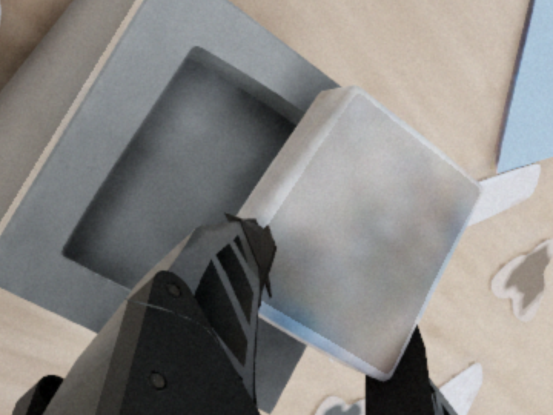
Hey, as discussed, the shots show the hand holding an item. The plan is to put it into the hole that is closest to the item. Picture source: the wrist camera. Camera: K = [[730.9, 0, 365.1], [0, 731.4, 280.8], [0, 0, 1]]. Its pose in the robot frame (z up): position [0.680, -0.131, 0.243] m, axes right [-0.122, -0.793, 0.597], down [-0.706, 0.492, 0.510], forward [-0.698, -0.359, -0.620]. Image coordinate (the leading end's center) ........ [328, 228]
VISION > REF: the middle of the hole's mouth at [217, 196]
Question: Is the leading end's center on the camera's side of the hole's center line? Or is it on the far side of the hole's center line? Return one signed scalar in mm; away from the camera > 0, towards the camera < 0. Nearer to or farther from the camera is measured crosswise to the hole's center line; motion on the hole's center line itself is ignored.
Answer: 30.5
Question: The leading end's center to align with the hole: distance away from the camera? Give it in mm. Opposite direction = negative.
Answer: -30.5
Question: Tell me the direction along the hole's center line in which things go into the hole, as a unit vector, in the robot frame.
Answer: [-0.47, 0.00, -0.88]
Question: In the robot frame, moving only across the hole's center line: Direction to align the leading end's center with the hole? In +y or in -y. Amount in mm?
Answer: +y, 22.7 mm
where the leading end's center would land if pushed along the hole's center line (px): [321, 227]
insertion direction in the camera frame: [-0.47, -0.11, 0.88]
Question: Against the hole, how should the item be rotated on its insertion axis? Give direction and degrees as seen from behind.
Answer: Anticlockwise 4°
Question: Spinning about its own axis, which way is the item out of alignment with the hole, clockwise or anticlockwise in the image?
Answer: It's out clockwise.
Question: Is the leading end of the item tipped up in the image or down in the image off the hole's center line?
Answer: down
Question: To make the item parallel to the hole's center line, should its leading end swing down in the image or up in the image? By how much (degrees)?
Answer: up, 2°
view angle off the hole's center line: 17°
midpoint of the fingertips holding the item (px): [323, 263]
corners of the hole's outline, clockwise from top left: [191, 30], [352, 147], [242, 349], [58, 255]
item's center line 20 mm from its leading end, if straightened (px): [362, 232]
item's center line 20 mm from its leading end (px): [368, 230]
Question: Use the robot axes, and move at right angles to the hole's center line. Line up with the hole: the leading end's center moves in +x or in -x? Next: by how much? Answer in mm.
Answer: +x, 18.7 mm
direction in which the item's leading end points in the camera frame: [-0.54, -0.09, 0.83]
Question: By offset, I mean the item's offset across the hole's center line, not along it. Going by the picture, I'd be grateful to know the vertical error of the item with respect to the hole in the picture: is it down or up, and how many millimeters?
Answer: Down, 6.0 mm
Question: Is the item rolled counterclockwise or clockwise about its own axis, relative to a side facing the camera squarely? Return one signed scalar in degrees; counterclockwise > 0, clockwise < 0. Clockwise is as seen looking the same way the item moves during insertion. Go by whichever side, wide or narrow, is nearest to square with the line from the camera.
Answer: -31
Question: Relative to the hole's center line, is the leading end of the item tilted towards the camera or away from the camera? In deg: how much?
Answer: towards, 5°
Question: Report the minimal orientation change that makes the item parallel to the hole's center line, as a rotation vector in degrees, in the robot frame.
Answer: [-5, 1, 2]
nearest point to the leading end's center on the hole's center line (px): [223, 196]
